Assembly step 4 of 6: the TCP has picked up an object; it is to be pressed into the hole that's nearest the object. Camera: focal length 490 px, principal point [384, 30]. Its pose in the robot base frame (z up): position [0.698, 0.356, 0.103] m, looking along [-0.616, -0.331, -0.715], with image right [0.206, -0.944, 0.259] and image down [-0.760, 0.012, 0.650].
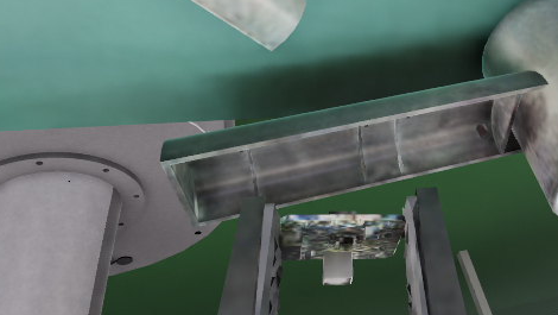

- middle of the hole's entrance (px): [358, 158]
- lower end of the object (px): [341, 216]
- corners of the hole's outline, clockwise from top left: [169, 164], [519, 93], [500, 154], [198, 223]
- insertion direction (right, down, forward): [-0.26, -0.65, 0.71]
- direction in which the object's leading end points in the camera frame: [-0.07, -0.71, 0.70]
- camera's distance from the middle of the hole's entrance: 13.5 cm
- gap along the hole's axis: 1.86 cm
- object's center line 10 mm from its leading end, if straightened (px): [351, 260]
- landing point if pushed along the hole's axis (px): [327, 148]

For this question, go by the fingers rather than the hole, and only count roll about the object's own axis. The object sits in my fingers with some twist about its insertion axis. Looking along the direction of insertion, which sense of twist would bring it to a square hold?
Counterclockwise

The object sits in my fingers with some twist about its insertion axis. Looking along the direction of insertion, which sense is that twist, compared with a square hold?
Clockwise

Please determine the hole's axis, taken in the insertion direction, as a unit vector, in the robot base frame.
[0.00, 0.00, -1.00]

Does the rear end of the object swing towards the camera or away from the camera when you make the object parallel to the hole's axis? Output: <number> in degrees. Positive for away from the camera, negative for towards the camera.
-3

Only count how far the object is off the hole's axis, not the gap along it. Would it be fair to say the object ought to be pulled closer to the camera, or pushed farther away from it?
pushed

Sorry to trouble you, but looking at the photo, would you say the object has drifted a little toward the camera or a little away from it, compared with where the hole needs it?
toward

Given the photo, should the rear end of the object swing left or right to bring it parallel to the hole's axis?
right

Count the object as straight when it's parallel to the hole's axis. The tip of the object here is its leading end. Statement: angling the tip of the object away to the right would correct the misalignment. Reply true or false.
false

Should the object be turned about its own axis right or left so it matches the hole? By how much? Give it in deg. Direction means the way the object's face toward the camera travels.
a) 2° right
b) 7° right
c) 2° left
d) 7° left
d

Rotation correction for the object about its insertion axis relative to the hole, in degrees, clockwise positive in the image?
-7

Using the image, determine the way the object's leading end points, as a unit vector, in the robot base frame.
[0.10, -0.17, -0.98]
